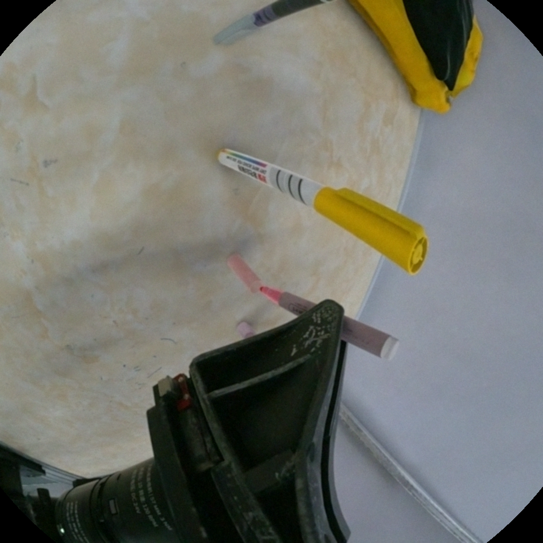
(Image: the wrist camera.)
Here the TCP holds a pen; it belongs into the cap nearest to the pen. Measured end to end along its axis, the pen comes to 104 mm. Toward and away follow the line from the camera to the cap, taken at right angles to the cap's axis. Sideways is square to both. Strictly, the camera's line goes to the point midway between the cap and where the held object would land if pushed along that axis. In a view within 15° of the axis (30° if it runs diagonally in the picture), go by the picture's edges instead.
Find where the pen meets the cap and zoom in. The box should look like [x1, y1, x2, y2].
[210, 230, 310, 330]
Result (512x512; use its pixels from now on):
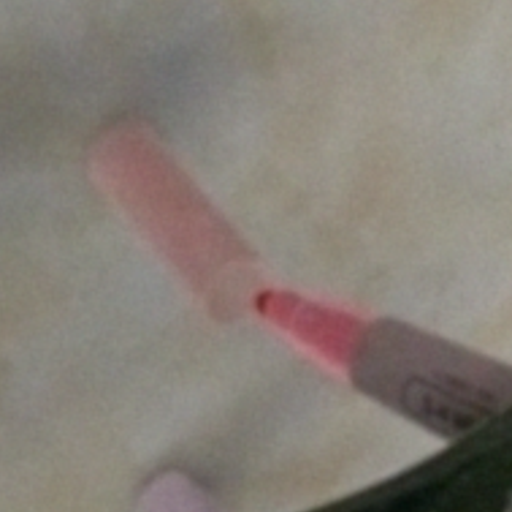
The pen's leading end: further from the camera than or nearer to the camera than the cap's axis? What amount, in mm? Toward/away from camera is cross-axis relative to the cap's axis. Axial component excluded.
Nearer, 4 mm
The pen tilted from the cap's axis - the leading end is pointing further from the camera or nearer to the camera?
Further
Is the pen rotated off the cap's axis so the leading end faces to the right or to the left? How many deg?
Left, 15°
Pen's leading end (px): [256, 296]
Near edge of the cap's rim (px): [222, 274]
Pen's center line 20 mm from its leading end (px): [347, 341]
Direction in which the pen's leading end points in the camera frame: [-0.63, -0.24, 0.74]
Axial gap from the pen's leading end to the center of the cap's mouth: 6 mm
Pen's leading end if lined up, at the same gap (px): [259, 317]
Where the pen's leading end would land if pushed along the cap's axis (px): [235, 272]
